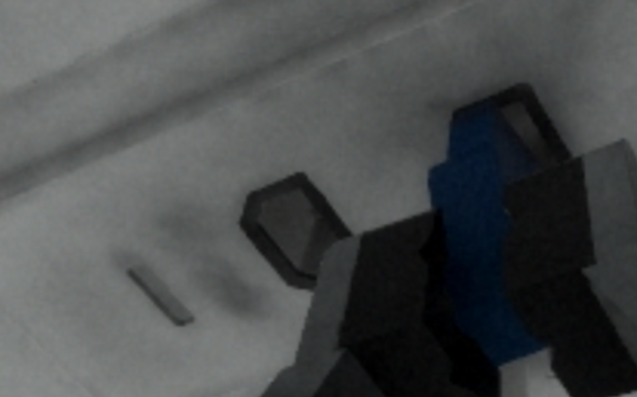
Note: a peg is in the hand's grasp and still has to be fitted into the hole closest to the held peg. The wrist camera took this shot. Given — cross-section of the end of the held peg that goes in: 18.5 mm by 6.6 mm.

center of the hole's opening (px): (526, 160)
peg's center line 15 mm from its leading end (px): (506, 242)
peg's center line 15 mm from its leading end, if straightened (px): (504, 241)
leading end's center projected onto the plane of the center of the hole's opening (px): (506, 151)
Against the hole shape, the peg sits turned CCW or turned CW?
CCW
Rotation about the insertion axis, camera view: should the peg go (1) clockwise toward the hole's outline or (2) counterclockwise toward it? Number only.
1
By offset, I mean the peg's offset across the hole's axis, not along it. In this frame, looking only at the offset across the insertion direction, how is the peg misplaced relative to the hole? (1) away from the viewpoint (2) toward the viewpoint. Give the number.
2
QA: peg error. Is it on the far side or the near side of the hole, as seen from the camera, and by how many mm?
Near side, 2 mm
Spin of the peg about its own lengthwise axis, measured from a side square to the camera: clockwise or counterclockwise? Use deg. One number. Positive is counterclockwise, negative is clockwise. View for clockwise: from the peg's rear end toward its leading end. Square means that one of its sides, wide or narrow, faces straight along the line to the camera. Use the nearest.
30
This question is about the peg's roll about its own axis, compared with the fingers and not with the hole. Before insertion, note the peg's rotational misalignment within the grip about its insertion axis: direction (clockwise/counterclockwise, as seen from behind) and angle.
Counterclockwise, 5°
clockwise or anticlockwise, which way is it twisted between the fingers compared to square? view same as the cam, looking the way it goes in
anticlockwise
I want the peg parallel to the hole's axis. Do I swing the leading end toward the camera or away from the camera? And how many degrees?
1° away
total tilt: 2°
